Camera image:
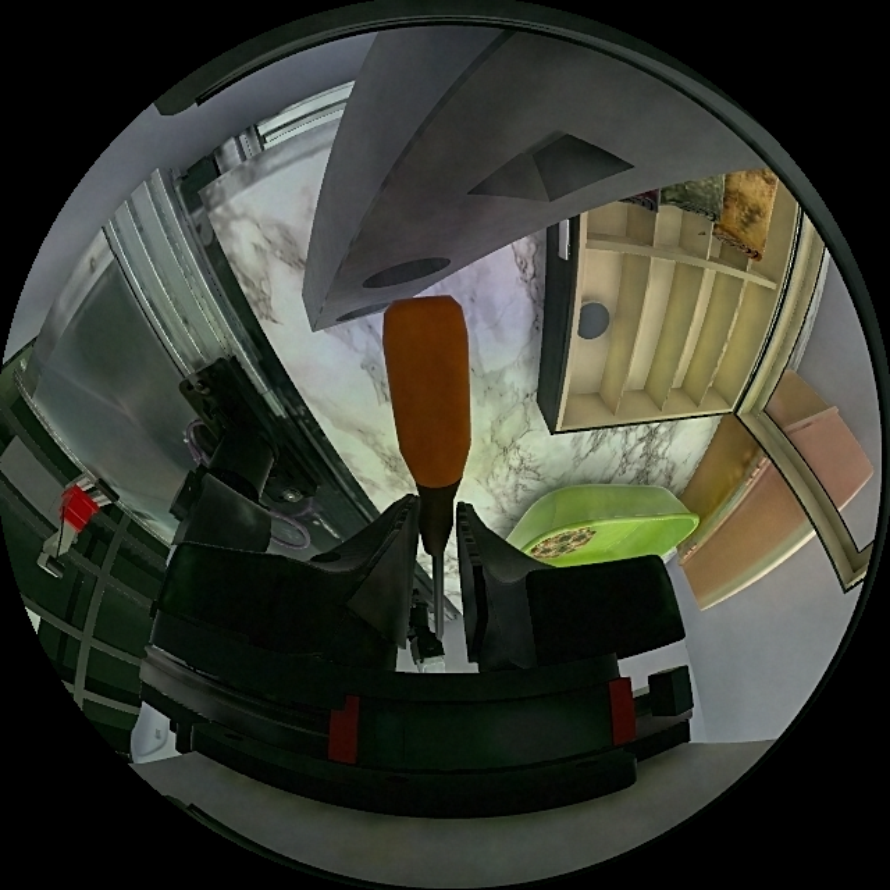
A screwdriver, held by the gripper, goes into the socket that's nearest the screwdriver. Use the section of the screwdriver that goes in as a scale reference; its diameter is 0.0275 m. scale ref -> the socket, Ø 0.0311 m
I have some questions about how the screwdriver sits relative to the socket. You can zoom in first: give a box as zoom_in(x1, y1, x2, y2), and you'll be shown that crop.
zoom_in(250, 100, 710, 560)
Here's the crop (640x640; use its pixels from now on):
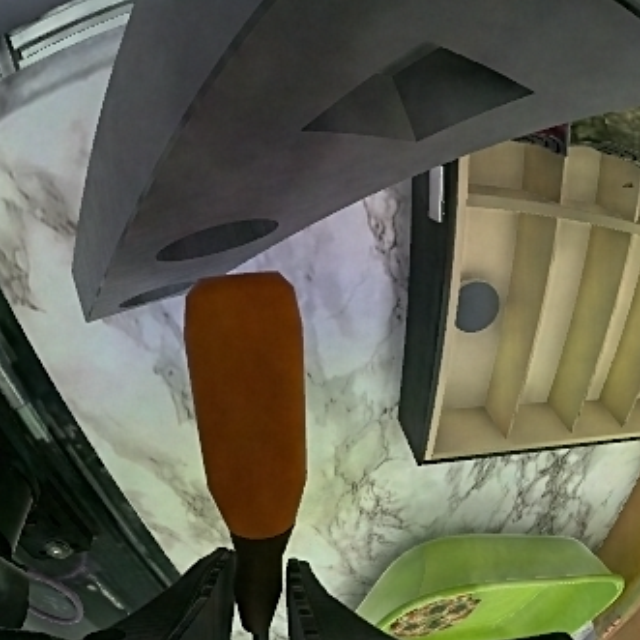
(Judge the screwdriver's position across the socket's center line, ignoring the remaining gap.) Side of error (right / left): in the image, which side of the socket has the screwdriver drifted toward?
Right
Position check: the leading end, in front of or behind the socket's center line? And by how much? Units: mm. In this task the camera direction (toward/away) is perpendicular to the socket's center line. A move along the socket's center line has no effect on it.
Unclear from this view: probably between 16.0 mm in front and 5.0 mm in front. I'd look again from closer, or from another side.
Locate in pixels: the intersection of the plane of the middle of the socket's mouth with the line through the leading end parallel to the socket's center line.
(227, 230)
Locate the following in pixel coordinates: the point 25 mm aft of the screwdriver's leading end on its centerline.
(245, 376)
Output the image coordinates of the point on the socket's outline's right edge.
(279, 225)
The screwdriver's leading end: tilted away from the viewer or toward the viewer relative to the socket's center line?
toward
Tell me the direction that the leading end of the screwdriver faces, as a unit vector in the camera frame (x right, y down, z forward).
[-0.04, -0.89, -0.46]
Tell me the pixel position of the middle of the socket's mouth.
(217, 241)
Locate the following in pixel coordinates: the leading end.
(239, 272)
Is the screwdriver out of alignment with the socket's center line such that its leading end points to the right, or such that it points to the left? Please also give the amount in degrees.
12° right
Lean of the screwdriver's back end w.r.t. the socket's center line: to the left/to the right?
left
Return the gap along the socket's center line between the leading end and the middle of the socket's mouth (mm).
10.5
